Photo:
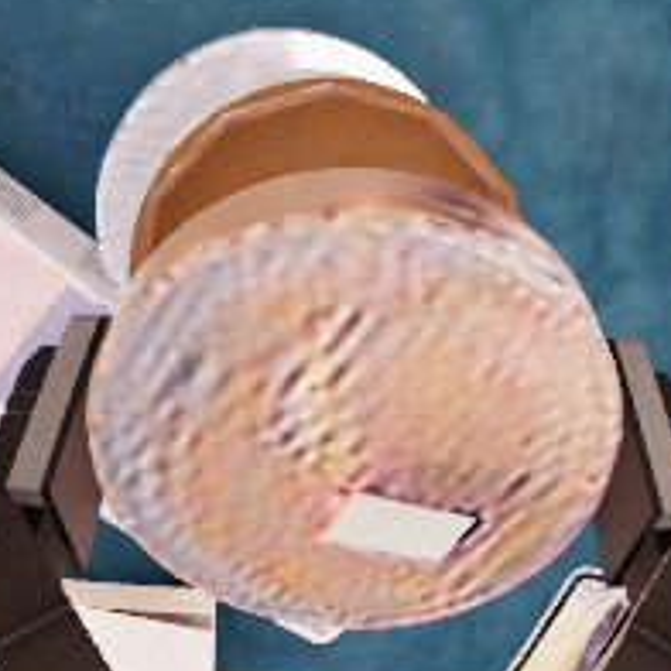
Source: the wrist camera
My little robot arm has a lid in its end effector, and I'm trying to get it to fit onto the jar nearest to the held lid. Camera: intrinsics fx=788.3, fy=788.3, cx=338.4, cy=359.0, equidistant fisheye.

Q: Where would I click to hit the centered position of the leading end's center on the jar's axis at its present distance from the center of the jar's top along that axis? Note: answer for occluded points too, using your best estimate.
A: (353, 336)
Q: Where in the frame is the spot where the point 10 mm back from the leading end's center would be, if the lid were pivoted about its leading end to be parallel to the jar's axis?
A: (363, 435)
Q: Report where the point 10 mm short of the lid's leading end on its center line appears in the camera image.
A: (354, 445)
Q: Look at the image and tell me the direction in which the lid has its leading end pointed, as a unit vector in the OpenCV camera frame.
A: [0.01, -0.56, 0.83]
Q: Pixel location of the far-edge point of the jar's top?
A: (396, 463)
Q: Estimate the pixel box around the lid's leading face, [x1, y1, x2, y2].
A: [106, 166, 600, 572]
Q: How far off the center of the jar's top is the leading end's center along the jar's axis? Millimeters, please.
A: 20.7 mm
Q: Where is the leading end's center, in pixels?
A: (354, 407)
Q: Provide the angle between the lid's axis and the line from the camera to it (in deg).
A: 37
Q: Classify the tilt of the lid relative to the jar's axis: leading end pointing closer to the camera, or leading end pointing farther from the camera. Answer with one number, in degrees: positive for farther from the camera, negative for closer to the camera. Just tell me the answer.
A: -8
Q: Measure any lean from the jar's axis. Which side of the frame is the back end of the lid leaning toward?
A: Left
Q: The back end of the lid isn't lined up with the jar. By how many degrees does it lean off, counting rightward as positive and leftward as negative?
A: -11°
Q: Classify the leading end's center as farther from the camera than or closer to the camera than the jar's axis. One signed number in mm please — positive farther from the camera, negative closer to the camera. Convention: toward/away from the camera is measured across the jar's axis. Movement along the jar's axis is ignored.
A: 11.9
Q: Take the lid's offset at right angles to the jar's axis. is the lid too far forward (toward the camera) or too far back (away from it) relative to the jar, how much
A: too far back, 11.9 mm
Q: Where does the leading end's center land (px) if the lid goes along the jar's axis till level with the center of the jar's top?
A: (338, 359)
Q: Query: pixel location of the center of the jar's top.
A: (336, 296)
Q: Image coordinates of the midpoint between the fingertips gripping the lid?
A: (356, 341)
